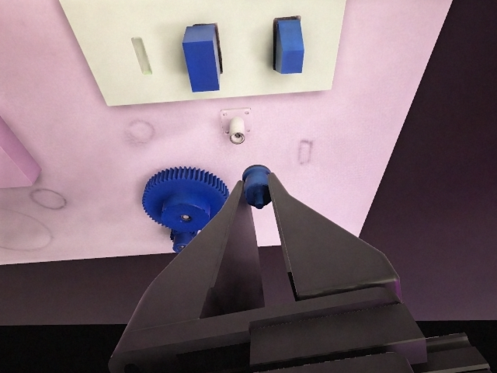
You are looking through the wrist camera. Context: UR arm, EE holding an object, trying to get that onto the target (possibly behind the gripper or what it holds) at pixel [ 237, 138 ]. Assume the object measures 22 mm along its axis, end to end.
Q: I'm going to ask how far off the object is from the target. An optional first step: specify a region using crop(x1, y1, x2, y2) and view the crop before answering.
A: crop(210, 100, 350, 240)
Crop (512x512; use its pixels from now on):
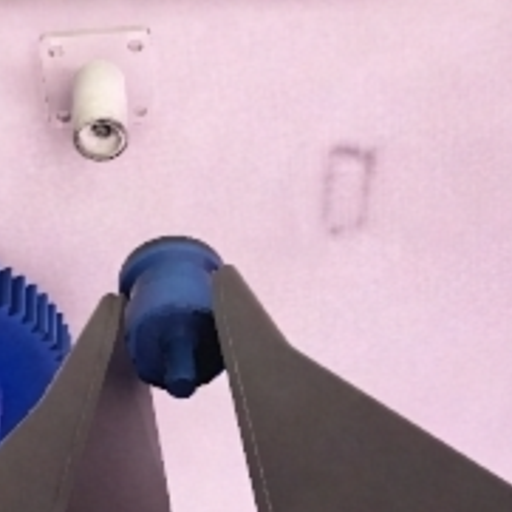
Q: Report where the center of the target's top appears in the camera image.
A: [100, 140]
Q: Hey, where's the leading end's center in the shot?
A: [172, 280]
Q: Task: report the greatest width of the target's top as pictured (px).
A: 57 px
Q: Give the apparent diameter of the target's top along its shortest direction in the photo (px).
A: 45 px
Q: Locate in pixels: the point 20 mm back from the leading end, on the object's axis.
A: [181, 377]
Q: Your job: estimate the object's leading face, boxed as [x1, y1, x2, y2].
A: [118, 233, 227, 324]
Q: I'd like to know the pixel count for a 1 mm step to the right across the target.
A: 6.6
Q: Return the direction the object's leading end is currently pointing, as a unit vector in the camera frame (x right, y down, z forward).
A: [-0.02, -0.58, 0.81]
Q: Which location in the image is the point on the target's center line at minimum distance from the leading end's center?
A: [105, 288]
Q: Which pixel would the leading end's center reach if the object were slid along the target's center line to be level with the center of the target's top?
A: [158, 133]
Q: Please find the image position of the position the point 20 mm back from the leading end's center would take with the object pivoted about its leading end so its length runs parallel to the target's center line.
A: [184, 401]
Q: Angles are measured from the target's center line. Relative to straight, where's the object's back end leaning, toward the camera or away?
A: It's leaning toward the camera.
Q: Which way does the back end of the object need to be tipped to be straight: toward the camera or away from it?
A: The back end needs to be tipped away from the camera.
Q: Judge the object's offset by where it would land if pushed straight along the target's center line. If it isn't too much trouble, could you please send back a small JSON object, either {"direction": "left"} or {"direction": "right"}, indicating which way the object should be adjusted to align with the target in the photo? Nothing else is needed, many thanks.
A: {"direction": "left"}
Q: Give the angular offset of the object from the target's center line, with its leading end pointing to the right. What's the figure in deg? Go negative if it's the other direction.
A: 1
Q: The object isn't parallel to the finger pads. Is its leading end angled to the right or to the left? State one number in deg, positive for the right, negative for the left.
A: 0
